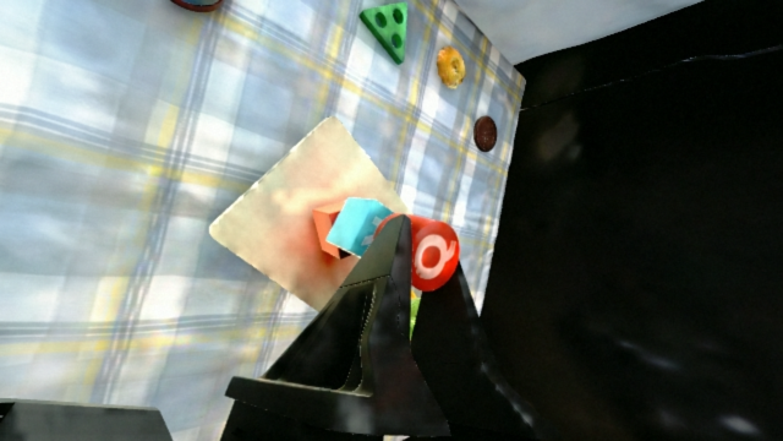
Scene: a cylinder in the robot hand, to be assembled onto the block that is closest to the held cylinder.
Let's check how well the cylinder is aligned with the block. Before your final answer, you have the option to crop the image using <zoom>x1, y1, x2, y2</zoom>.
<zoom>340, 180, 480, 320</zoom>
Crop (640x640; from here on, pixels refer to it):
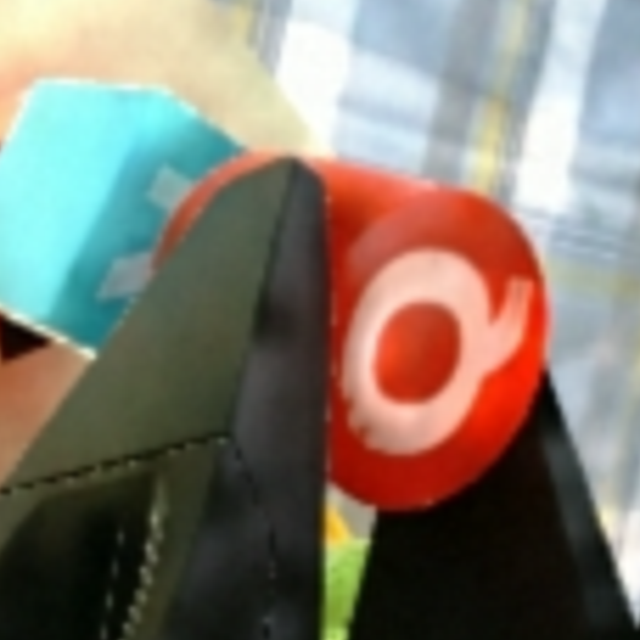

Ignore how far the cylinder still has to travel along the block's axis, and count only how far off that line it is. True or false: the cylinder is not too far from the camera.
False

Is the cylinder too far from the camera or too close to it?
Too far from the camera, by 4 mm.

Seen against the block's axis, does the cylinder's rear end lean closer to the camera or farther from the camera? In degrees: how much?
closer, 1.6°

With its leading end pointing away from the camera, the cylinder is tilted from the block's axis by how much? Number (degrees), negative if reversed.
+1.6
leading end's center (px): [262, 284]
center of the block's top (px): [195, 259]
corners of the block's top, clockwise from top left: [160, 84], [331, 202], [228, 421], [37, 326]
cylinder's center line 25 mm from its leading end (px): [412, 343]
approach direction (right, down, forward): [-0.58, -0.11, 0.80]
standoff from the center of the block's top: 8 mm
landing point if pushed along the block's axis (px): [221, 272]
